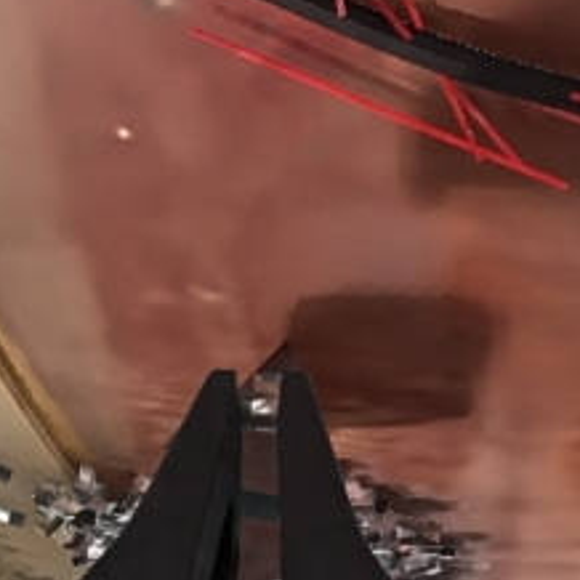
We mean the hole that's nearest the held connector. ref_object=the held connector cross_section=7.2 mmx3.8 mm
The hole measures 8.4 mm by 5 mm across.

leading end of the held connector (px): (260, 426)
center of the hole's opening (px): (252, 504)
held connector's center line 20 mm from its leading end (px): (268, 382)
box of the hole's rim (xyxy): [223, 486, 281, 522]
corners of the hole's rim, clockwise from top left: (229, 486), (281, 496), (276, 522), (223, 512)
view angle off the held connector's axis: 16°
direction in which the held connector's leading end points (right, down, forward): [-0.09, 0.60, 0.80]
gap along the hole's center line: 23.0 mm
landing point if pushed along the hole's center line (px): (251, 505)
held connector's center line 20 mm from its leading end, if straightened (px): (271, 339)
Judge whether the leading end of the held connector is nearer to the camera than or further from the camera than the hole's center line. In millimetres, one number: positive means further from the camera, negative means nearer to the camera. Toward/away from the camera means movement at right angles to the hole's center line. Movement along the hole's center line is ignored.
-0.2
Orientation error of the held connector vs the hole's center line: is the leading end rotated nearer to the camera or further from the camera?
further
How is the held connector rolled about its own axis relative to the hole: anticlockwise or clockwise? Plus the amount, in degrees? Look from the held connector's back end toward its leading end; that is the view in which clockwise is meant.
anticlockwise, 10°
